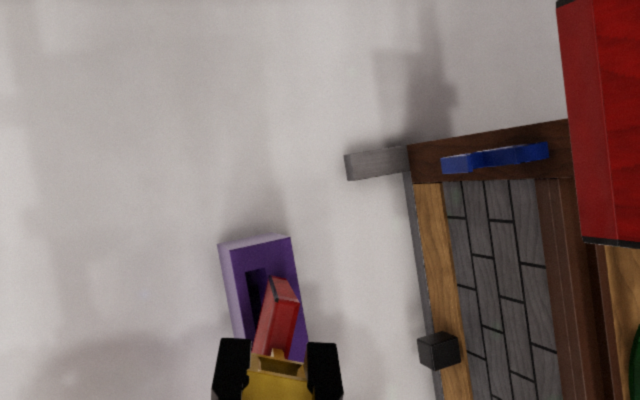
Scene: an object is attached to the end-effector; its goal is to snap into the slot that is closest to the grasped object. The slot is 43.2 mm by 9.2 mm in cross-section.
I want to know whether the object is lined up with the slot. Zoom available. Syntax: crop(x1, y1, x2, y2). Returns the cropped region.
crop(190, 90, 500, 400)
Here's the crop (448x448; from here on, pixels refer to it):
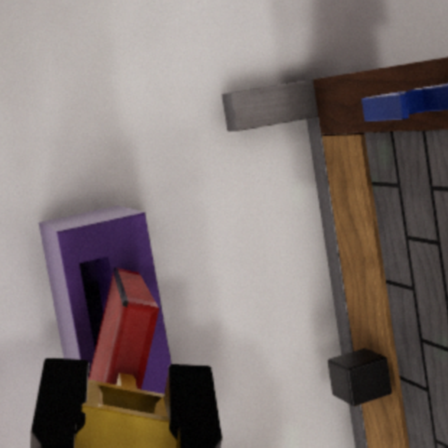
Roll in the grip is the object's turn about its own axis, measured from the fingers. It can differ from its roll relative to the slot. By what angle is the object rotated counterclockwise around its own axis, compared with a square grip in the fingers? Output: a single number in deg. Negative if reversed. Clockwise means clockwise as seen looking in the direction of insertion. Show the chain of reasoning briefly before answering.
Across its leading end, its midline runs from (98, 335) to (124, 340)
Square in the fingers, that would run from (97, 337) to (124, 338)
So it's rolled about 8° clockwise
Final answer: -8
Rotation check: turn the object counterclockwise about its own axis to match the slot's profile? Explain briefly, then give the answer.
Across its leading end, its midline runs from (98, 335) to (124, 340)
Matched to the slot, that would run from (98, 340) to (124, 335)
So it's rolled about 24° clockwise
Final answer: yes
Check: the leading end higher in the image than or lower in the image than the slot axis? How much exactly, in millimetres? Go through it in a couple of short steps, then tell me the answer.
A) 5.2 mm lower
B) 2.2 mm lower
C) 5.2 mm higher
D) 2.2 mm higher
Leading end at (111, 338), slot at (106, 328)
Gap along the axis ≈ 3.4 mm
Pushed straight in, it lands at (108, 335)
Its miss has a component of 7.1 px down in the image
Scale that way ≈ 3.27 px/mm
Offset = 7.1 / 3.27 = 2.2 mm
Final answer: B
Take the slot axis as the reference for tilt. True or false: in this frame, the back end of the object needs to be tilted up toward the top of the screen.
False
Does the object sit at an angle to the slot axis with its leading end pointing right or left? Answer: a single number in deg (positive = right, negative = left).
13
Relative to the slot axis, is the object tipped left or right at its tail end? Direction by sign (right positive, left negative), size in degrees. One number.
-13
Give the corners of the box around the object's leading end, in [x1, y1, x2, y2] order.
[82, 266, 139, 409]
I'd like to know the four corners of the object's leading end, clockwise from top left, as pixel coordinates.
(113, 266), (139, 272), (108, 409), (82, 404)
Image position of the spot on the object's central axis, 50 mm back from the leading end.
(117, 380)
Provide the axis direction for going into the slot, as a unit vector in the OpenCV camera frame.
[-0.35, -0.01, 0.94]
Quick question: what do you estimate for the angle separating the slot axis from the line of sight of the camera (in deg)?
19 deg
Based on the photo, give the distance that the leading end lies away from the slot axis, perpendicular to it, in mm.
2.3 mm
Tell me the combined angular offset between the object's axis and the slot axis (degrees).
13 deg
